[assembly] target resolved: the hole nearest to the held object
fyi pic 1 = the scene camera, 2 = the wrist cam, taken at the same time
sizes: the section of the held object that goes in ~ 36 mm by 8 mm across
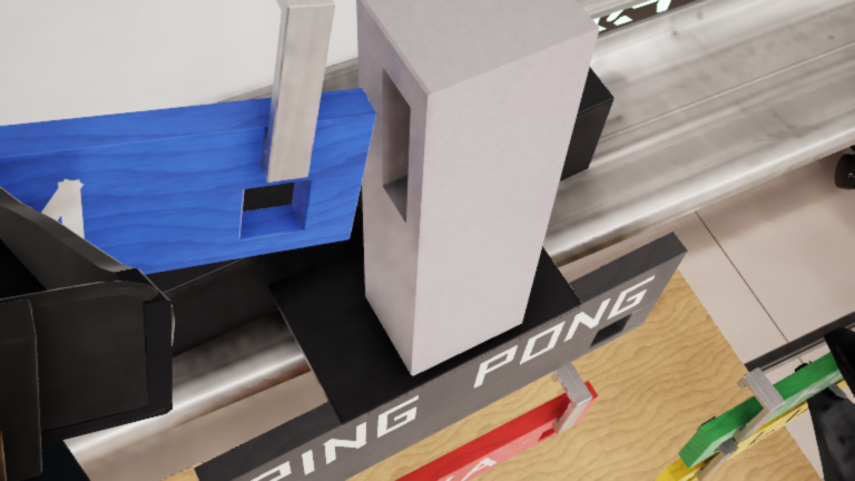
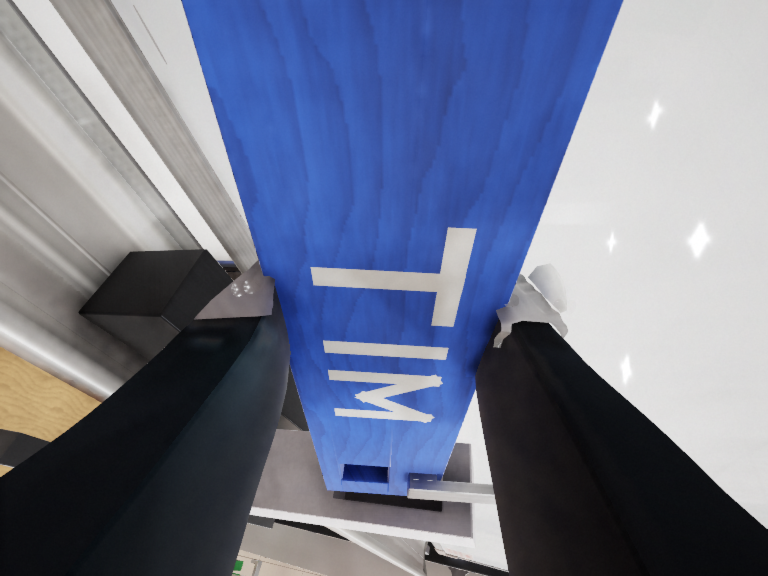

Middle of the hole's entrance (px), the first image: (395, 150)
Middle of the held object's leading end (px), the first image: (356, 167)
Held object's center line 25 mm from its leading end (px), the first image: (236, 184)
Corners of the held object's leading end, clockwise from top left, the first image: (362, 86), (377, 113), (349, 240), (337, 213)
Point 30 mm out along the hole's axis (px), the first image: (261, 204)
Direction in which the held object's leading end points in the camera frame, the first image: [0.90, -0.16, 0.40]
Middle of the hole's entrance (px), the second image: (387, 486)
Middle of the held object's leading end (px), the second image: (381, 481)
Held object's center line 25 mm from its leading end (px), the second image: (382, 452)
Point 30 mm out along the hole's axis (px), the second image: (365, 464)
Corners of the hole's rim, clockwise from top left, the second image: (339, 463), (443, 473), (442, 512), (332, 498)
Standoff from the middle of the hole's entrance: 9.2 mm
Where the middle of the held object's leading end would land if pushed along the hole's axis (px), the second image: (386, 486)
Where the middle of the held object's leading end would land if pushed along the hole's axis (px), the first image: (395, 151)
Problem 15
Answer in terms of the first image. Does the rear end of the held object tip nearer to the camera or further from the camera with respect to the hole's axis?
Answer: Nearer
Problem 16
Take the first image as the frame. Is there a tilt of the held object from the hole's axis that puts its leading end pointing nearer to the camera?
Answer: No
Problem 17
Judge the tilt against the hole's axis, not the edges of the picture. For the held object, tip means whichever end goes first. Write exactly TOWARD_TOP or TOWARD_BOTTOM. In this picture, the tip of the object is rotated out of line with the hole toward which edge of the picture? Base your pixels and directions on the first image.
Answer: TOWARD_BOTTOM
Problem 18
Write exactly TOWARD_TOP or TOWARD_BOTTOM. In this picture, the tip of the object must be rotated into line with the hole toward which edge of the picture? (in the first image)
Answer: TOWARD_TOP
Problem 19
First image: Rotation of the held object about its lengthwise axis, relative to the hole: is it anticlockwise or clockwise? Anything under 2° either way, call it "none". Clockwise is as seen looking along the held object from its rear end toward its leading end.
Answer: Anticlockwise
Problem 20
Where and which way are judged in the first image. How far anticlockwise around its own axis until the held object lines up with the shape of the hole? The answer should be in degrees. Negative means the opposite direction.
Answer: -5.0
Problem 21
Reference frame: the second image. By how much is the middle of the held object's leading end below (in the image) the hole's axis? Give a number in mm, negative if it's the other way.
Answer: 0.2
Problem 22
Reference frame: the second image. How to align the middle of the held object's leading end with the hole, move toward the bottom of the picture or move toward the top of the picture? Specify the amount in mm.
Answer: 0.2 mm up
